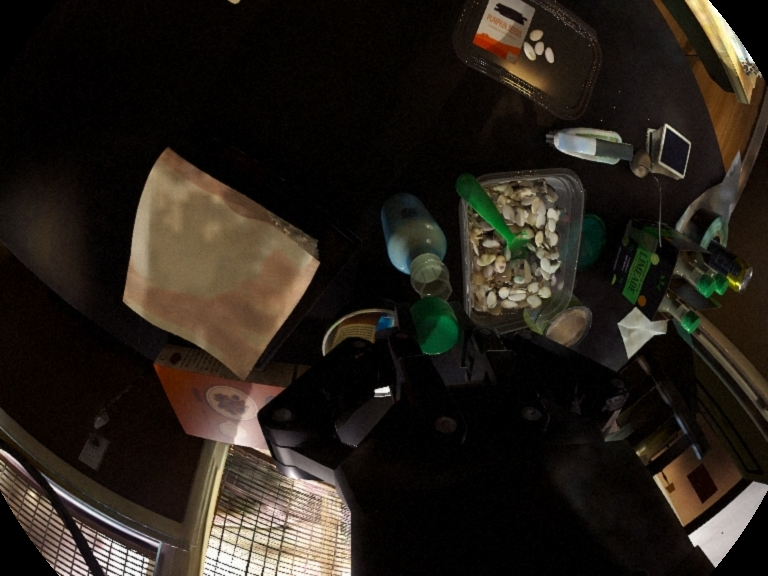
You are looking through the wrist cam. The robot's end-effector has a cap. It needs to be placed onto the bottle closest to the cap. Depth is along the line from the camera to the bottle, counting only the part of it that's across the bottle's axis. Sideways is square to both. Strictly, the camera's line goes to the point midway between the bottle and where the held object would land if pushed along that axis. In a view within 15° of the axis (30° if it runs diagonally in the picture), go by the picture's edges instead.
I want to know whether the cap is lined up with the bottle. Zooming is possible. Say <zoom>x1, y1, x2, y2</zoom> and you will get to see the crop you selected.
<zoom>370, 260, 470, 360</zoom>
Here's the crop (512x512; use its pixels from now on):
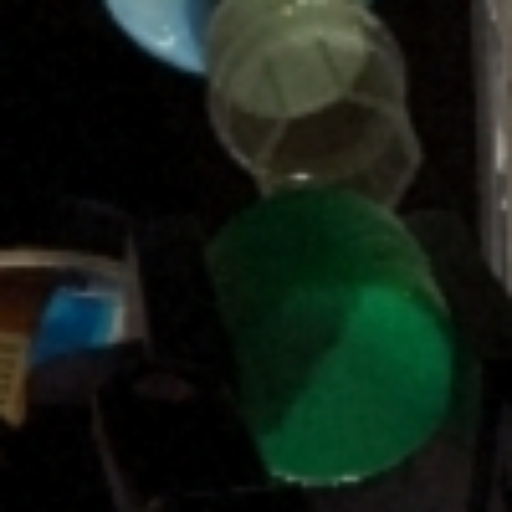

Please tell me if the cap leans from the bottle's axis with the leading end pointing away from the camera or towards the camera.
away

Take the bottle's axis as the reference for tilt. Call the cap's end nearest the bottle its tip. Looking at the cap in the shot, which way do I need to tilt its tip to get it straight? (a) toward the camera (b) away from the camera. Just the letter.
a

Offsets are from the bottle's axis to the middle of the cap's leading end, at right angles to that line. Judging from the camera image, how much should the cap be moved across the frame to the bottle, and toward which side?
8 mm toward the right

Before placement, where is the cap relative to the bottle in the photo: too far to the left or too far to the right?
It's too far to the left.

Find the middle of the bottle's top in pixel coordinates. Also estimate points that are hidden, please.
(338, 164)

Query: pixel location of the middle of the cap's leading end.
(306, 291)

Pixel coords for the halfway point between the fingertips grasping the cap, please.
(287, 295)

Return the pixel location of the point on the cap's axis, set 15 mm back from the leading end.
(332, 366)

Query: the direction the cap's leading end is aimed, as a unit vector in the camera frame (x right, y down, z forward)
[-0.04, -0.41, 0.91]

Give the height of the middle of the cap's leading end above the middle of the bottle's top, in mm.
21 mm

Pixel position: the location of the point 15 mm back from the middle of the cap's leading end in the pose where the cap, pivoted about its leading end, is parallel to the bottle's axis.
(335, 381)

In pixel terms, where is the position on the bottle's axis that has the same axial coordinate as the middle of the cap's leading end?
(381, 270)

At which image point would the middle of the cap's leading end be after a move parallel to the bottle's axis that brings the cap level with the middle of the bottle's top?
(271, 183)
